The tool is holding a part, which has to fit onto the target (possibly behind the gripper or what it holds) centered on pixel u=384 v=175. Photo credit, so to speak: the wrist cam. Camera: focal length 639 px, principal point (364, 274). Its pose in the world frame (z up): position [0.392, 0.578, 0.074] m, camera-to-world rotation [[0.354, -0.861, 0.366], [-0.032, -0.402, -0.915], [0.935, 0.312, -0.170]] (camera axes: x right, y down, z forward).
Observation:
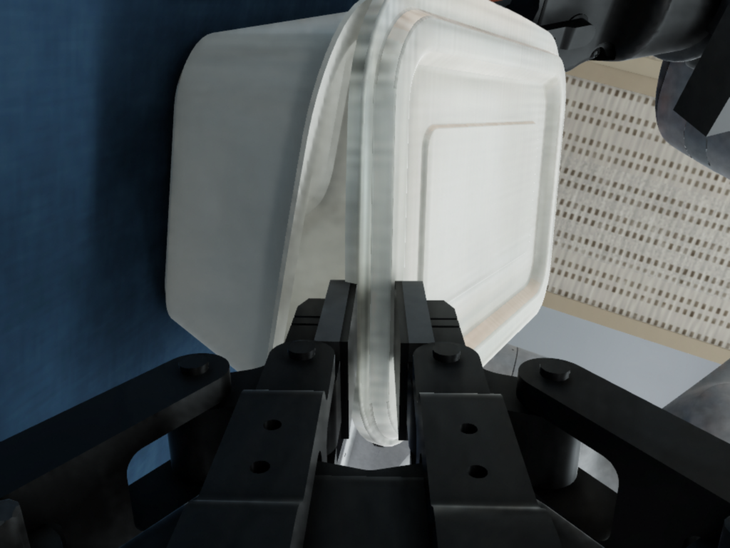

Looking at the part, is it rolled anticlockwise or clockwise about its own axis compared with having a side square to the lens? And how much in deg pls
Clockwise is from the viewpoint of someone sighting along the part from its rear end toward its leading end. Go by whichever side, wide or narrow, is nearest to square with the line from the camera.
Anticlockwise, 8°

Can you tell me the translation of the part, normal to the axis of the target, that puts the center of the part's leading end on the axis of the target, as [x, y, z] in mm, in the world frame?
[-1.3, -0.2, 0.0]

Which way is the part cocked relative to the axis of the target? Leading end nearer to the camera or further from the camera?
Further

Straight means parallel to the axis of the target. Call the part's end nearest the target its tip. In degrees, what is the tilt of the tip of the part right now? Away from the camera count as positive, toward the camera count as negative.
+17°

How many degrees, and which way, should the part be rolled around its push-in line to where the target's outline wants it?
9° counterclockwise.

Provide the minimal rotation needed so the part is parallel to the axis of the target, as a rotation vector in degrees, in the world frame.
[20, -1, 0]

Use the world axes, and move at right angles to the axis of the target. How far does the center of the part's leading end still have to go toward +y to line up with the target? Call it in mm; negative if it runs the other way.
-0.2

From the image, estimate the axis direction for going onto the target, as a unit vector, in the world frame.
[0.00, 0.00, -1.00]

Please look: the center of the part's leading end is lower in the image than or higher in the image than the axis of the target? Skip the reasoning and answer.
Higher

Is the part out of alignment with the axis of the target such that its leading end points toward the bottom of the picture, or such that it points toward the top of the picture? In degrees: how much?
Down, 11°

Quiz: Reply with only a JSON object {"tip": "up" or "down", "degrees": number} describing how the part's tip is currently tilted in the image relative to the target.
{"tip": "down", "degrees": 11}

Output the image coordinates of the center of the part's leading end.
(479, 201)

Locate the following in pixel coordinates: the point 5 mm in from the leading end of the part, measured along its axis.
(493, 202)

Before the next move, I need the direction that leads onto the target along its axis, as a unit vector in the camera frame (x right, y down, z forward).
[-0.93, -0.31, 0.17]

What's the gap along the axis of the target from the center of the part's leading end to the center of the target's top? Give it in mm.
36.0 mm

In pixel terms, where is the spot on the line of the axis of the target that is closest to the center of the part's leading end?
(478, 204)

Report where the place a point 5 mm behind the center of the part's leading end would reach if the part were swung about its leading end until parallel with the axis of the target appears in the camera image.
(493, 205)

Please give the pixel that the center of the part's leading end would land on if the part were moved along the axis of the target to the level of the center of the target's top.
(385, 172)
